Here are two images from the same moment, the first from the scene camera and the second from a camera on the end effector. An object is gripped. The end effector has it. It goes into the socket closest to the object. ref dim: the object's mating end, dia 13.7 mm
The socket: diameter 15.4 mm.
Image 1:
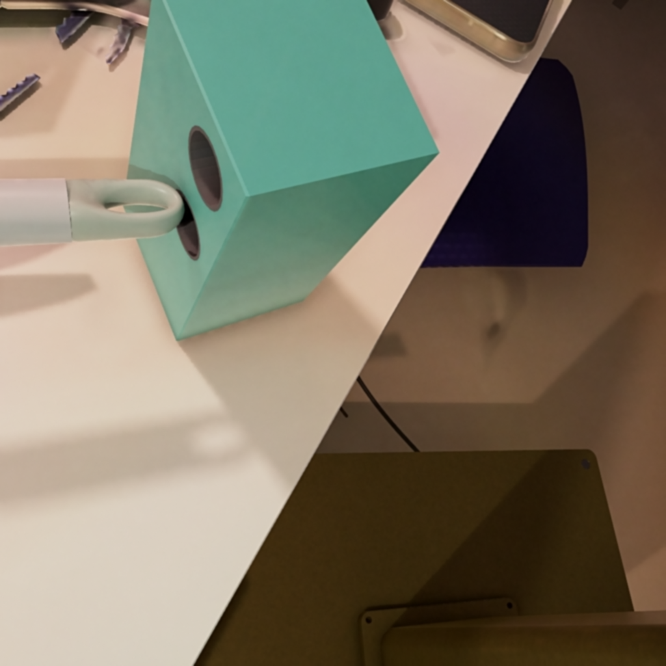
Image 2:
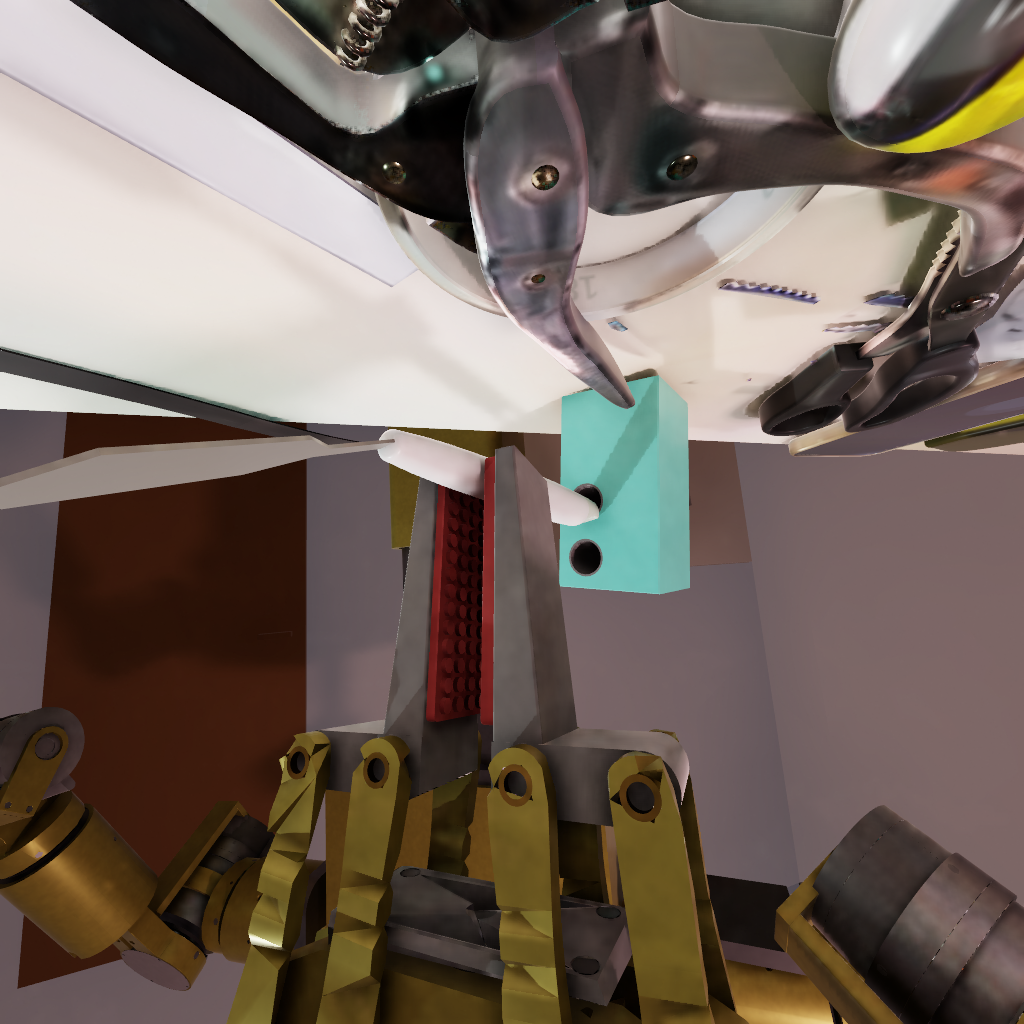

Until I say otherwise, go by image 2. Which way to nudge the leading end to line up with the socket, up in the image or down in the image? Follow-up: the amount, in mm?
up, 5.8 mm
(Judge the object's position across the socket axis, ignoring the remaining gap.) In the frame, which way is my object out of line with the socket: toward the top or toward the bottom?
bottom
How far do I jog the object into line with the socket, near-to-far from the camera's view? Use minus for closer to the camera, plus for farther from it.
+3.0 mm
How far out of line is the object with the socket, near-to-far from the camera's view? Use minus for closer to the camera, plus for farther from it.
-3.0 mm
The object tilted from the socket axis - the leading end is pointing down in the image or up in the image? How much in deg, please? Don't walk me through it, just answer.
down, 3 degrees
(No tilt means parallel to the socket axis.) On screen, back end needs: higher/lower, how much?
Lower, 3°
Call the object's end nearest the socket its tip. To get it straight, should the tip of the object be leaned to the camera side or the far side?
Lean it 12° to the camera side.
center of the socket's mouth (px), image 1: (185, 225)
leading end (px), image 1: (183, 207)
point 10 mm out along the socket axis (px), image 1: (144, 235)
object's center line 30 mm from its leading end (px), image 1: (41, 211)
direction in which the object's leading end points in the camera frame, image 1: [0.92, -0.10, 0.39]
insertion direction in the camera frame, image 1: [0.85, -0.30, 0.43]
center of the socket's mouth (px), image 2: (585, 501)
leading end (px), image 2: (588, 514)
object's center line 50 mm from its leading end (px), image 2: (552, 502)
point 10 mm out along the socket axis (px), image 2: (575, 499)
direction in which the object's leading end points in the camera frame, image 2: [0.42, 0.09, 0.90]
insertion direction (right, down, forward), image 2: [0.60, 0.08, 0.80]
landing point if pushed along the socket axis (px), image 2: (589, 514)
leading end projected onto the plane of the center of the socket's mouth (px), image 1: (187, 206)
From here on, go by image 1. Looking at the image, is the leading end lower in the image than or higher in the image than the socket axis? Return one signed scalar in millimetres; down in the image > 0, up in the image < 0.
-4.1
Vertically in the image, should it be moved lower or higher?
Lower
